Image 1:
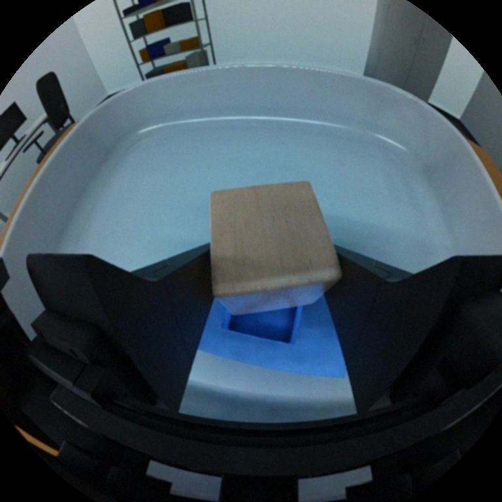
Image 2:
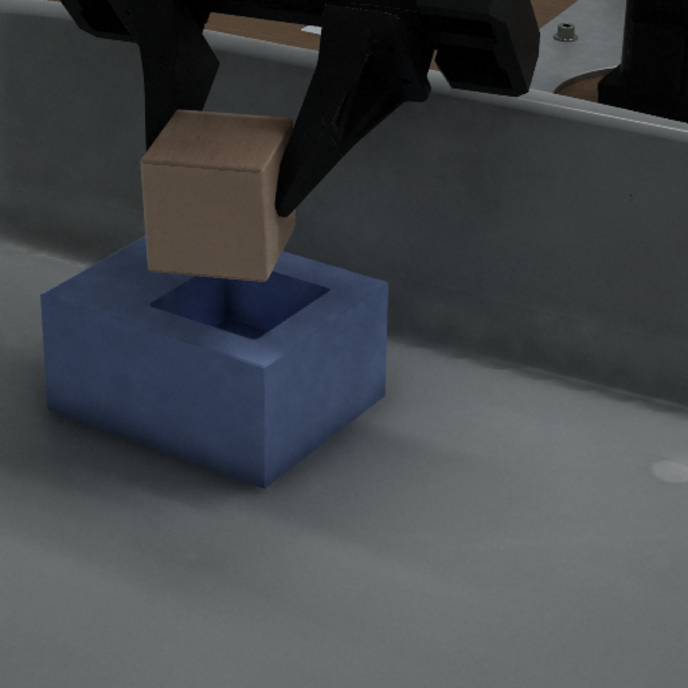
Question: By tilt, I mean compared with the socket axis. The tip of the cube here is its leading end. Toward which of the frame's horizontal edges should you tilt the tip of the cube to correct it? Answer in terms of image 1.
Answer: Toward the top edge
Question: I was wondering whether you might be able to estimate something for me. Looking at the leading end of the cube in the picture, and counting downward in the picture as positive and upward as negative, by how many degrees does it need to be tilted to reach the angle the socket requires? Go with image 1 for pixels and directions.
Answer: -3°
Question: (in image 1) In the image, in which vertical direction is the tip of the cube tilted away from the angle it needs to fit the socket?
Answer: Down
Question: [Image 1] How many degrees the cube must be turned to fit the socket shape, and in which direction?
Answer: 21° clockwise
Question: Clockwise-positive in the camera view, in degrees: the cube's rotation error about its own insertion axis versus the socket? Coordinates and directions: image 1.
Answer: -21°
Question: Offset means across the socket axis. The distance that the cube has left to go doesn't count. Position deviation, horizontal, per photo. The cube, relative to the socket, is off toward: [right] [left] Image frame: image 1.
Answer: Right
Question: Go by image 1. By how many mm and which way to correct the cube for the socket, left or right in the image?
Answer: 1.1 mm left
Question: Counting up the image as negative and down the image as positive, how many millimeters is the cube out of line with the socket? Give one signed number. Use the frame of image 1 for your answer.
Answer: -13.3 mm
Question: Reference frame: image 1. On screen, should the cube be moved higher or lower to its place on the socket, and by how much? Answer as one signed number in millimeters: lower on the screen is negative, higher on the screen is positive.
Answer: -13.3 mm
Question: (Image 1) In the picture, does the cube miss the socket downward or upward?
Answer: It misses upward in the picture.
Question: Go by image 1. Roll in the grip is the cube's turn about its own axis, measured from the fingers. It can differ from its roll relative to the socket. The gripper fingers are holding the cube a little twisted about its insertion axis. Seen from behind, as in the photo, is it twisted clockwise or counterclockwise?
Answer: Counterclockwise
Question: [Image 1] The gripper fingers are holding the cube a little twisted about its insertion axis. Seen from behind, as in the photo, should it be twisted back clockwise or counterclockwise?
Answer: Clockwise
